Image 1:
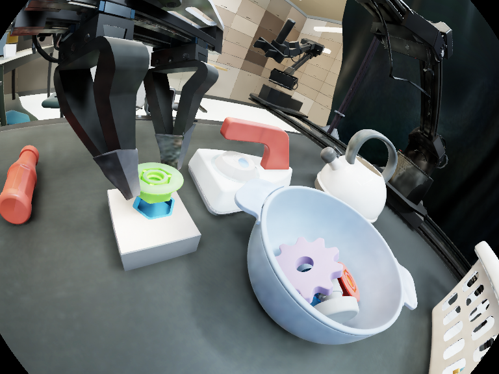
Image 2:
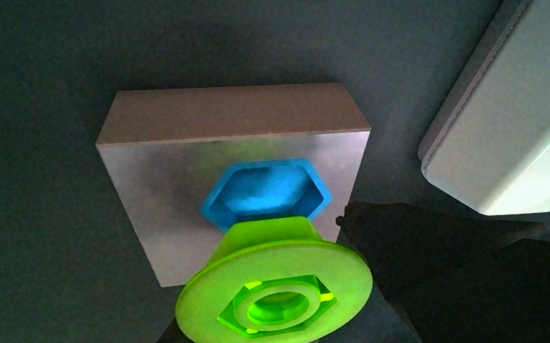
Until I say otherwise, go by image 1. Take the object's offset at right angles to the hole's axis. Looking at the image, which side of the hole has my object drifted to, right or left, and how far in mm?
Left, 0.7 mm
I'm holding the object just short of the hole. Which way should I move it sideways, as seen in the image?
Right.
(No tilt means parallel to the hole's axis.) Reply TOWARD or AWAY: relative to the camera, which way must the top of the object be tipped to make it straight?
TOWARD
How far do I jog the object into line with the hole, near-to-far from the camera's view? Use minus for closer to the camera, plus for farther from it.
+2.5 mm
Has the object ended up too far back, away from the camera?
No
